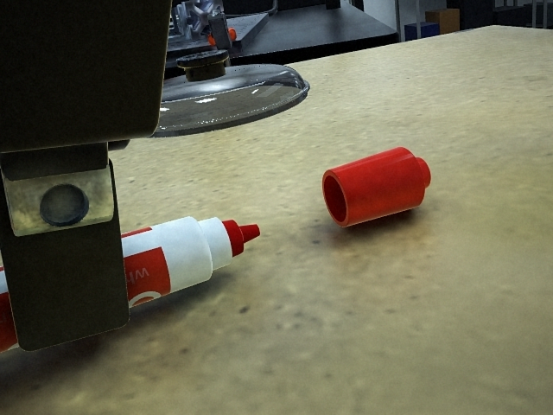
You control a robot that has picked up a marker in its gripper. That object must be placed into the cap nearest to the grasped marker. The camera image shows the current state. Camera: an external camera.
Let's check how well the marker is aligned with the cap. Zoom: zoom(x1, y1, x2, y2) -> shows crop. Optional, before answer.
zoom(140, 100, 420, 380)
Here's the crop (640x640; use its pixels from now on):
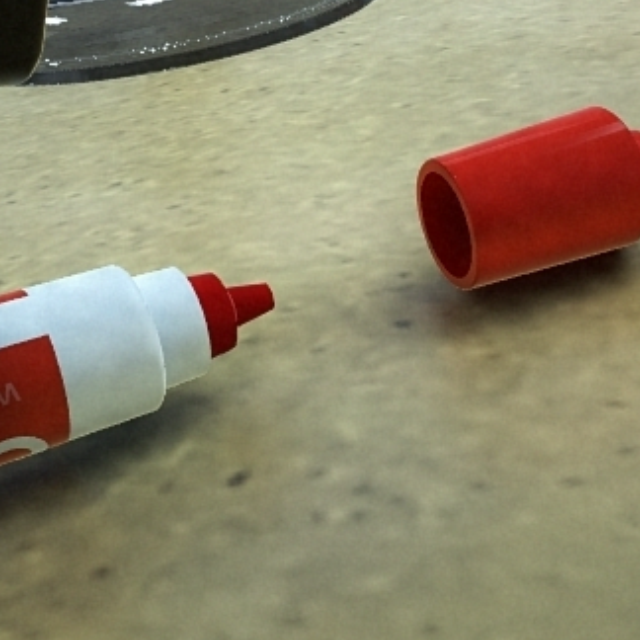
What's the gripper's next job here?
Swing the marker's back end 9 deg away from the camera, pivoting on its leading end. Move the marker 1.9 mm up in the image and 2.5 mm away from the camera. Then slide it straight in.
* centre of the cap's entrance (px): (445, 225)
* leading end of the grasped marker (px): (267, 296)
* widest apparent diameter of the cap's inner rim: 110 px
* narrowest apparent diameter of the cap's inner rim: 41 px
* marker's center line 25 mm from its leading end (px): (55, 361)
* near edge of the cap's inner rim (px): (466, 218)
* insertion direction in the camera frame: [0.92, -0.27, 0.27]
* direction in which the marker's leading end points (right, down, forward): [0.87, -0.26, 0.42]
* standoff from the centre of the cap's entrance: 24.1 mm
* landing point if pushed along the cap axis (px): (457, 238)
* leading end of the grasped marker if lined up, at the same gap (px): (258, 281)
